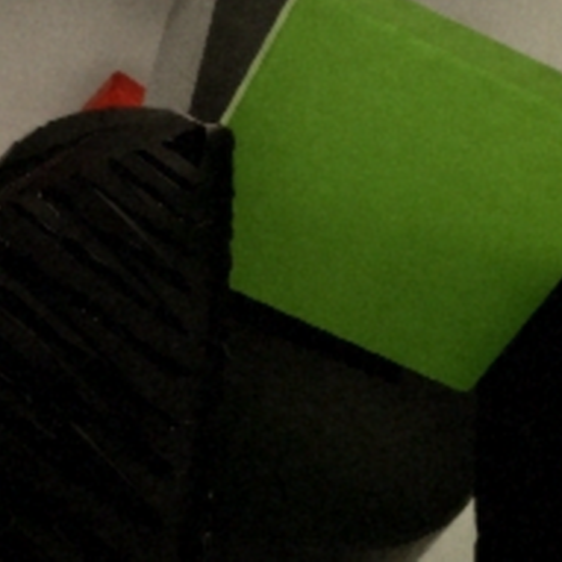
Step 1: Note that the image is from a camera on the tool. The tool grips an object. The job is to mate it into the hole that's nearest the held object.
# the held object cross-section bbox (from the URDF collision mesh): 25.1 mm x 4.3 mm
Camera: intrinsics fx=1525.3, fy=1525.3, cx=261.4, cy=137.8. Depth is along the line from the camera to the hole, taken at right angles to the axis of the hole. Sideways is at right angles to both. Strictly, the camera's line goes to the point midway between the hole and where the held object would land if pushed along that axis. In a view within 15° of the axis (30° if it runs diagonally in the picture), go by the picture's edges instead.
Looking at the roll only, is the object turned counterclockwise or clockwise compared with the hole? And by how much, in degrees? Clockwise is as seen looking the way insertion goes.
clockwise, 5 degrees

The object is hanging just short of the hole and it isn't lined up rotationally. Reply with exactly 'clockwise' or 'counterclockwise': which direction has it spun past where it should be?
clockwise

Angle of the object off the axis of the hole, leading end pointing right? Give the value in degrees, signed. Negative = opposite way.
1

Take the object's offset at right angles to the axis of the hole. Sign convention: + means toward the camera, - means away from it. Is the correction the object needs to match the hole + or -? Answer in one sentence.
The correction is -.

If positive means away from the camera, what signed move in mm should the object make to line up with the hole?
+5.2 mm

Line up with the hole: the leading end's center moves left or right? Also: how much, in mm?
left, 4.3 mm

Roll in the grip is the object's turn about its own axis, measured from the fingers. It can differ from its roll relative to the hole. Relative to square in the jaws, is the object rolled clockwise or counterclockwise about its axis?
clockwise

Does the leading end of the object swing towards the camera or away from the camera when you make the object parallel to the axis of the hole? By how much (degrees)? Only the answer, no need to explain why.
towards, 5 degrees

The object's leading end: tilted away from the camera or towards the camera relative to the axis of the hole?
away

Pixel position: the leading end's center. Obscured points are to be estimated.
(316, 307)

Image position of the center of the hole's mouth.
(251, 299)

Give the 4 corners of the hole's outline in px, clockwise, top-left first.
(100, 210), (399, 335), (401, 387), (89, 259)

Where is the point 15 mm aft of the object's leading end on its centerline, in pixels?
(412, 166)

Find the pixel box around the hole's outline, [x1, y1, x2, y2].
[89, 210, 401, 387]

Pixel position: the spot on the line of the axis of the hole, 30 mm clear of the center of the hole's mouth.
(450, 5)

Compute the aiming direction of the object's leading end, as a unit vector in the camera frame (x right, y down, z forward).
[-0.41, 0.69, 0.60]

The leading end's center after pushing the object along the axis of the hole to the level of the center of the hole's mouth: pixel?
(273, 366)

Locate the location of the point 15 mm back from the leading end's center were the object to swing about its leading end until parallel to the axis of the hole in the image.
(421, 160)
